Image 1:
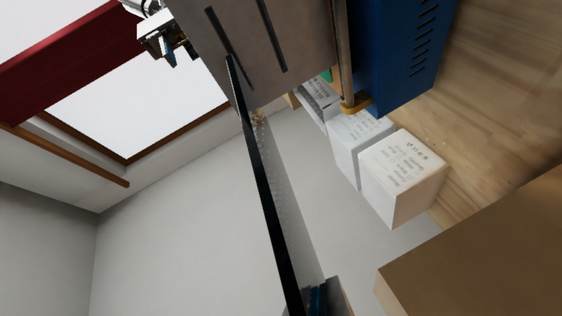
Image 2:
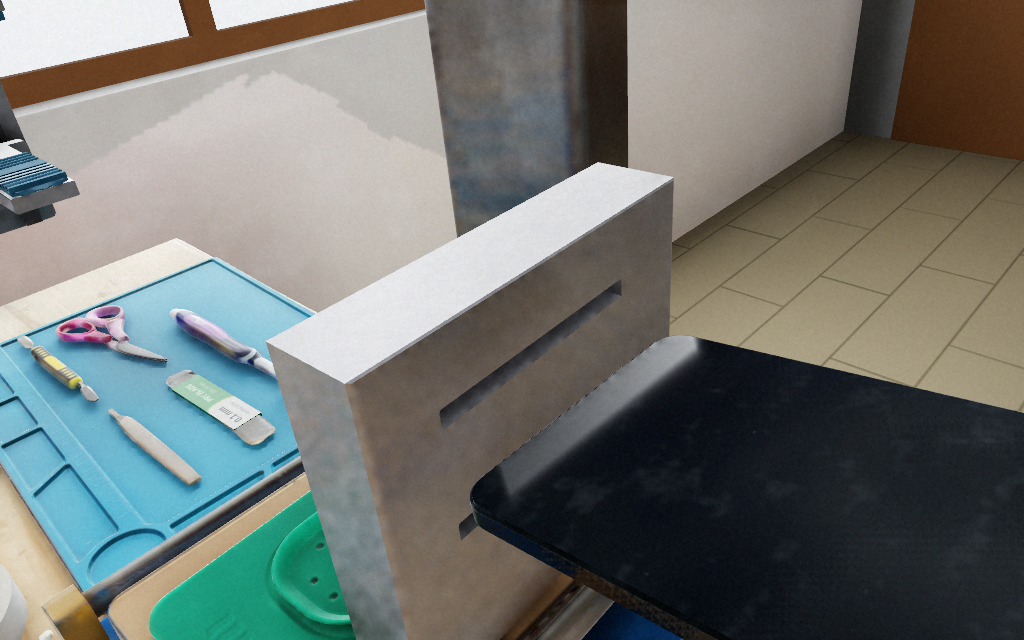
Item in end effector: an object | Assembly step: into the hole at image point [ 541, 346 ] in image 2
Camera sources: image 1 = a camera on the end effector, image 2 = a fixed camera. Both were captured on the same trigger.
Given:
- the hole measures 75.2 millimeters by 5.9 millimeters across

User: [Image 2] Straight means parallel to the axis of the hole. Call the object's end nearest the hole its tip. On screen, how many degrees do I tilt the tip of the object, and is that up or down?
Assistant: 4°, up
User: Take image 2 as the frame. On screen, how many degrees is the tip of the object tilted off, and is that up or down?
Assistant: 4°, down
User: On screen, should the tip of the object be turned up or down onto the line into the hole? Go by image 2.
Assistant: up
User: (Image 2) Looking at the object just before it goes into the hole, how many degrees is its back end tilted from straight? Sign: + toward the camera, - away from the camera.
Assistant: +7°
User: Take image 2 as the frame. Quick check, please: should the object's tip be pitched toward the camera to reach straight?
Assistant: Yes
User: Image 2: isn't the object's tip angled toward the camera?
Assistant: no
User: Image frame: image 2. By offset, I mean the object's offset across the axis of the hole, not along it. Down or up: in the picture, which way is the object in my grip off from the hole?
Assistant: down
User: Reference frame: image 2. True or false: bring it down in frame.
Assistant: False
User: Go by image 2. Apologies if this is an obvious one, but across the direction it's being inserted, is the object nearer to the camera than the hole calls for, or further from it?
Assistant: nearer
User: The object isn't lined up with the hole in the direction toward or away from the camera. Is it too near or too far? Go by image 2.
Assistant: Too near
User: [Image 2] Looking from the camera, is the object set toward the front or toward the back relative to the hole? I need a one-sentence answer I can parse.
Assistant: It is set toward the front.
